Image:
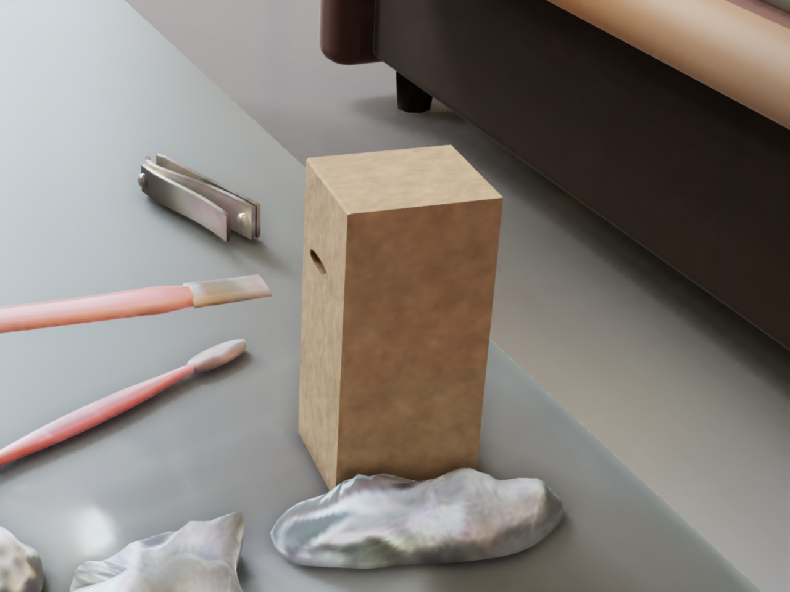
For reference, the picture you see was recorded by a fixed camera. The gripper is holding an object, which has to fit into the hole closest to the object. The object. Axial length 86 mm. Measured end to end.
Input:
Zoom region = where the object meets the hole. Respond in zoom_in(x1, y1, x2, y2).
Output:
zoom_in(120, 120, 410, 410)
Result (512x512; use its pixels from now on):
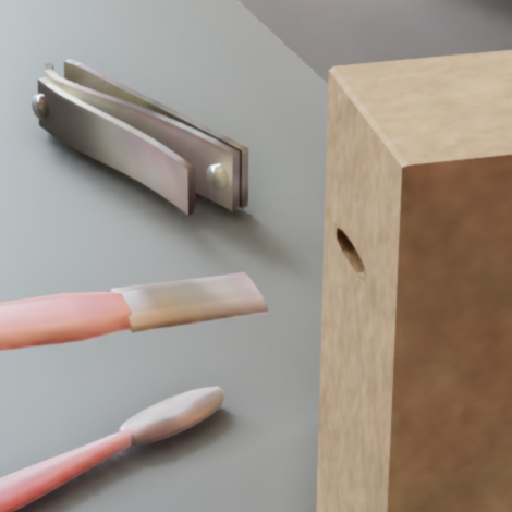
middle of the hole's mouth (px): (350, 251)
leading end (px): (256, 292)
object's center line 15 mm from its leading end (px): (117, 310)
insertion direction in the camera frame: [0.94, -0.12, 0.33]
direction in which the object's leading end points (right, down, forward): [0.93, -0.13, 0.34]
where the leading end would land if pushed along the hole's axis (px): (359, 279)
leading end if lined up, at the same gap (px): (247, 263)
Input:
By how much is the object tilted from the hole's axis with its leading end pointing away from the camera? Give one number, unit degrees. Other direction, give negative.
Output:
+1
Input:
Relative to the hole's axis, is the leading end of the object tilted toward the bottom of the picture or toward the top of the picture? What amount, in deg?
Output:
0°
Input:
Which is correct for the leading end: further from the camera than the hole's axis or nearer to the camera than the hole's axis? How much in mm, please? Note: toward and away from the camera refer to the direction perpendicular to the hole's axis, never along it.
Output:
2.1 mm nearer
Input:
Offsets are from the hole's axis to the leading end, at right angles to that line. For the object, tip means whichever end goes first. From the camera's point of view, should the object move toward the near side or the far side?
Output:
Toward the far side.
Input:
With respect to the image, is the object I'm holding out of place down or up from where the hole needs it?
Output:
down
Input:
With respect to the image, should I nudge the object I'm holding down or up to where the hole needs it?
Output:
up
